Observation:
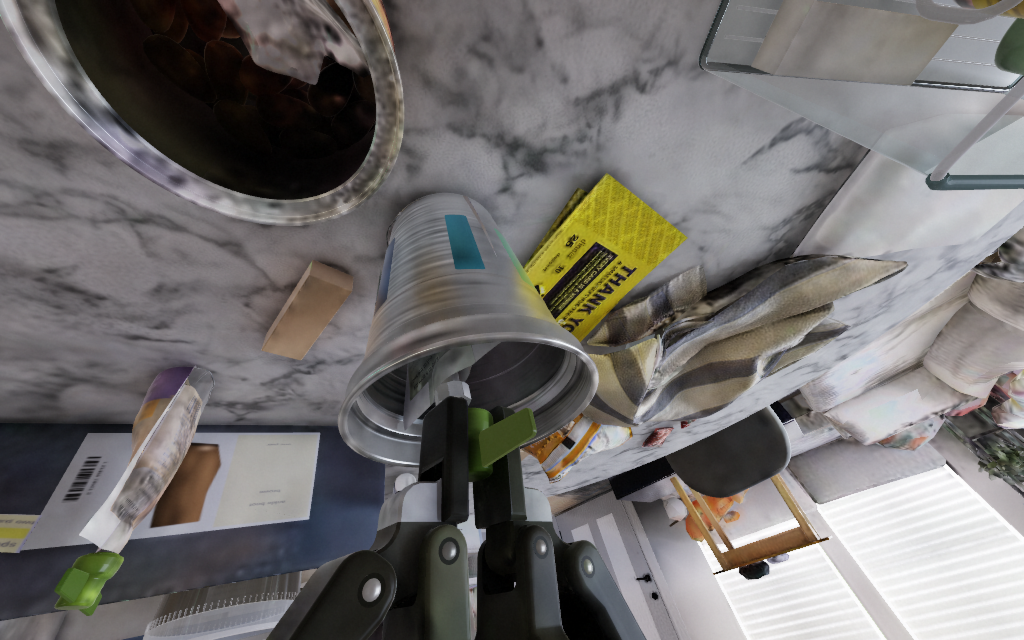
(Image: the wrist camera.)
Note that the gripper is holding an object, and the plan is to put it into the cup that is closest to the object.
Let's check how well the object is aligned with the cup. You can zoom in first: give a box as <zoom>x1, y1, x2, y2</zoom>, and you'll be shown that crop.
<zoom>150, 80, 640, 570</zoom>
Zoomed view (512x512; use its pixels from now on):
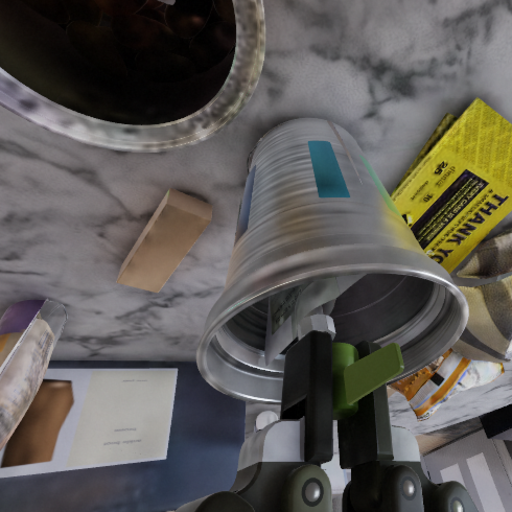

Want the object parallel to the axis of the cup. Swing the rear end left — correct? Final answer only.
no

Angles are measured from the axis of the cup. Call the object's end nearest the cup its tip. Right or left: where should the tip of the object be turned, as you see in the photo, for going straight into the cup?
left

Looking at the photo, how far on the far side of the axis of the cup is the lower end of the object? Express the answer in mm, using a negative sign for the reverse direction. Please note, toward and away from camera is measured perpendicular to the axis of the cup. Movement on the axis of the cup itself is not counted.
-6.2

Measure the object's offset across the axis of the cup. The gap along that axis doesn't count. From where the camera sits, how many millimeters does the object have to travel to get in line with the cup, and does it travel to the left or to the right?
4.2 mm, to the right

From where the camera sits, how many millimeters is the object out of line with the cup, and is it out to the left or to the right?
4.2 mm, to the left

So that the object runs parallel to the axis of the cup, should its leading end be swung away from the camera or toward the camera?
away
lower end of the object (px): (332, 350)
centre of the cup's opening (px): (344, 350)
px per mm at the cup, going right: 2.7
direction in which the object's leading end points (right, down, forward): [-0.17, -0.76, 0.63]
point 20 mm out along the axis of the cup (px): (354, 404)
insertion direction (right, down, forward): [-0.23, -0.72, 0.65]
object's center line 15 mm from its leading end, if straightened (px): (338, 391)
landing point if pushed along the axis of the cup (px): (331, 345)
